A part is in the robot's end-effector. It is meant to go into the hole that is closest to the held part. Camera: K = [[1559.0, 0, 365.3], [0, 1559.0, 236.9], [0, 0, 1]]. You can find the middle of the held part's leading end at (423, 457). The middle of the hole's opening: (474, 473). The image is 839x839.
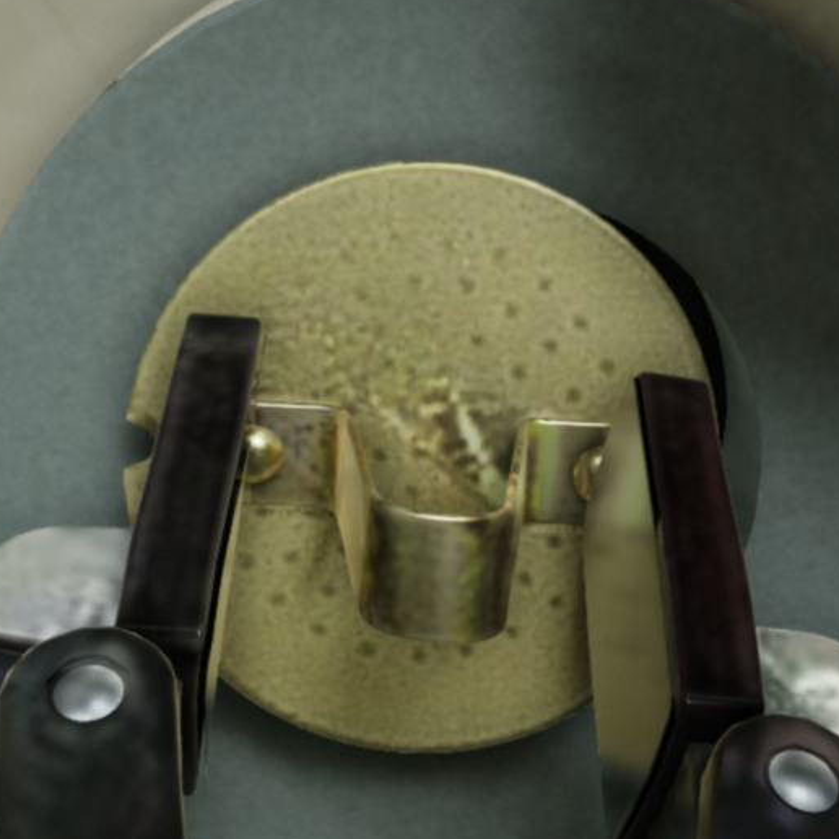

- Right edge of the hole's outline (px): (766, 437)
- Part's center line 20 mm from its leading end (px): (440, 510)
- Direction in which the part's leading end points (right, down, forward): [-0.03, -0.09, 1.00]
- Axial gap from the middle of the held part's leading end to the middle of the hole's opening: 5.6 mm
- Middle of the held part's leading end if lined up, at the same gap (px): (478, 495)
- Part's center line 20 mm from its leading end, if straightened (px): (431, 547)
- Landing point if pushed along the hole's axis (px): (421, 436)

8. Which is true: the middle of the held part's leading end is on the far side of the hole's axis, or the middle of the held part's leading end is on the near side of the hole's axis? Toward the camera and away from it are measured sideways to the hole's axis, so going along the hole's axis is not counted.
Near side

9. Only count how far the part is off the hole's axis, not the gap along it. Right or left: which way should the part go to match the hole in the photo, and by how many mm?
Right, 4.9 mm

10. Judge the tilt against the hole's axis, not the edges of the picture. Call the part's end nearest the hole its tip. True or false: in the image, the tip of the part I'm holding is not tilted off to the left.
False

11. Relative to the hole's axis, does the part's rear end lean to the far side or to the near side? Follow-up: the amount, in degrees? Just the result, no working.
Near side, 9 degrees
